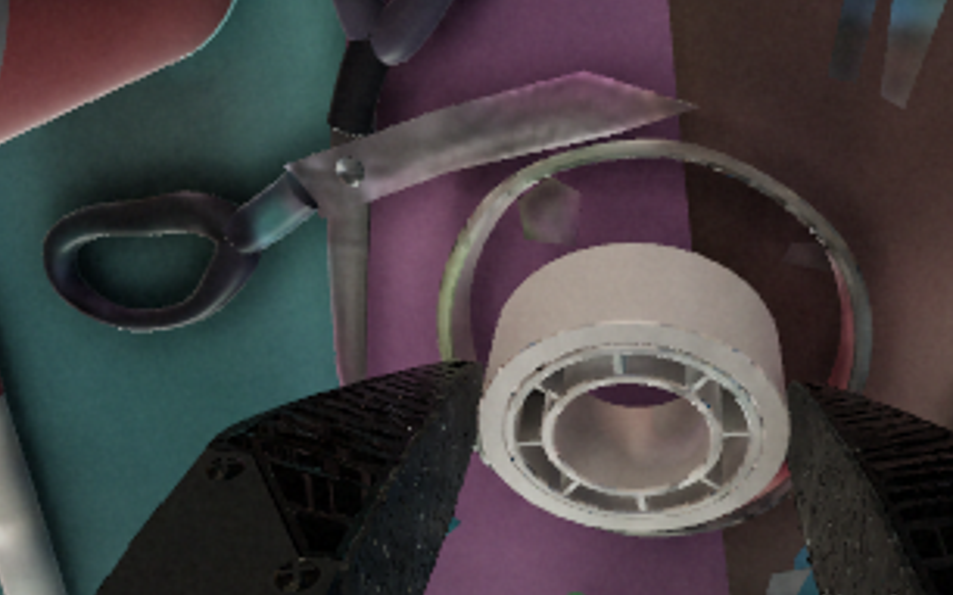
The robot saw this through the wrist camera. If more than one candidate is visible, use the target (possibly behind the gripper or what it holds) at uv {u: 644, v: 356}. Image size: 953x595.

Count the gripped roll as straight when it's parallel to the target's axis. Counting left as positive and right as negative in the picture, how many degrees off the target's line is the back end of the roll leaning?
-8°

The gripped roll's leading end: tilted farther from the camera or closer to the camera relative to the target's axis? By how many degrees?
17 deg closer

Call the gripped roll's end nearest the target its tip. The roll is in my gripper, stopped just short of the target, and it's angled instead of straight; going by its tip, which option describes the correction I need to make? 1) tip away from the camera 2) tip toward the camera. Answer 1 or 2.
1

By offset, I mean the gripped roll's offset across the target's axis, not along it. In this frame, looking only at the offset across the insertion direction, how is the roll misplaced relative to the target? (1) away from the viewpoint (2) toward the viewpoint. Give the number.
2

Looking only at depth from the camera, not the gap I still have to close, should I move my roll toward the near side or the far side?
Toward the far side.

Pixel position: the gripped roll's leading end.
[635, 356]

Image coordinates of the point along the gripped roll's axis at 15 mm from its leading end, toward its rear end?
[632, 416]

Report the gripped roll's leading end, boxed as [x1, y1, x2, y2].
[494, 242, 779, 449]

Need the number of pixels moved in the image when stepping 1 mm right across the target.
5.0

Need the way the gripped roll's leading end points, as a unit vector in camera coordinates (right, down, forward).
[0.08, -0.65, 0.75]

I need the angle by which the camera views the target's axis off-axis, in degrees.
26

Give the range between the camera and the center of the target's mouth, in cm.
17.9 cm

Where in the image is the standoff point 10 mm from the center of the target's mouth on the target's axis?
[639, 378]

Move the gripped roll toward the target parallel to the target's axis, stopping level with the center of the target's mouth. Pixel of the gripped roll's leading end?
[641, 329]

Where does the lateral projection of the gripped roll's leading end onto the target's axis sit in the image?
[638, 384]
